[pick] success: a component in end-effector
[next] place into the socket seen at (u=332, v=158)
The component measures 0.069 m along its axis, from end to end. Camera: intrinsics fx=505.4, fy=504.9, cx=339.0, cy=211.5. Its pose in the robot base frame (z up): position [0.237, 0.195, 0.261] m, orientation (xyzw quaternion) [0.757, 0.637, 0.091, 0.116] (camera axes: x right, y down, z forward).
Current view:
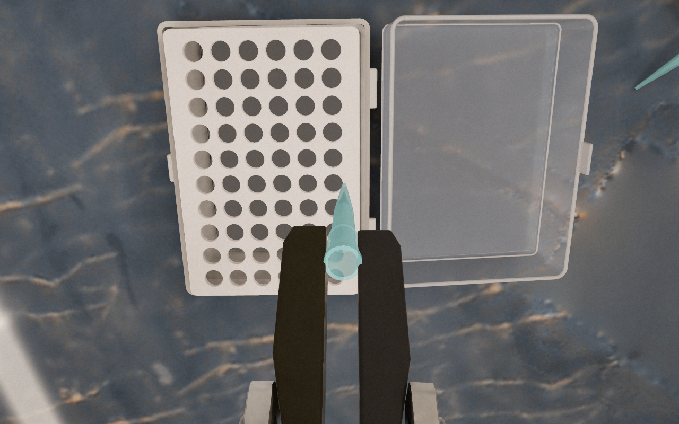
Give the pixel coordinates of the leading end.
(344, 185)
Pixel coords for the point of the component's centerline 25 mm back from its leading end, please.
(343, 205)
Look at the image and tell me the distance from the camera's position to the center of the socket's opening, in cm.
20.6 cm
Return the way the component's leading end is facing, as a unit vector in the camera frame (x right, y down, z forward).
[0.01, -0.32, 0.95]
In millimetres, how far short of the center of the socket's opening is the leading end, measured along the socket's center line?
Can't tell exactly from nearly end-on: about 5 to 27 mm. A side view would help.
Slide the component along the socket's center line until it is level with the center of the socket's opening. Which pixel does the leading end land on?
(344, 173)
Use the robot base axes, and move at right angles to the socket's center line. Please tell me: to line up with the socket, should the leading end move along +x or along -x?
-x
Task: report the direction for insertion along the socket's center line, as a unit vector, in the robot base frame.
[0.00, 0.00, -1.00]
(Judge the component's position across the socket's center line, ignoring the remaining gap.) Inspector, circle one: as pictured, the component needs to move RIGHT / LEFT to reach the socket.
Left
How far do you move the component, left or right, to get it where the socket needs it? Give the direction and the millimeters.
4.6 mm left
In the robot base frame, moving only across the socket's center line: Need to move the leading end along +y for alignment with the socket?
no
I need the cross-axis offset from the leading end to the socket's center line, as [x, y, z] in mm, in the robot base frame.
[-6.9, -3.5, 0.0]
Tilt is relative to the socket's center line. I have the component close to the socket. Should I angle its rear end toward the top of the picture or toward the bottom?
Top
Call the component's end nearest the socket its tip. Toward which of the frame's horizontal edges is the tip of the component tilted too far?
Toward the top edge
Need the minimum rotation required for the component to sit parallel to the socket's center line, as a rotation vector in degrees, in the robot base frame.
[-1, -2, 0]
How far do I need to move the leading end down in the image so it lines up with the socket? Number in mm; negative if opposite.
-6.2
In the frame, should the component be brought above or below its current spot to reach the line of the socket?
Above
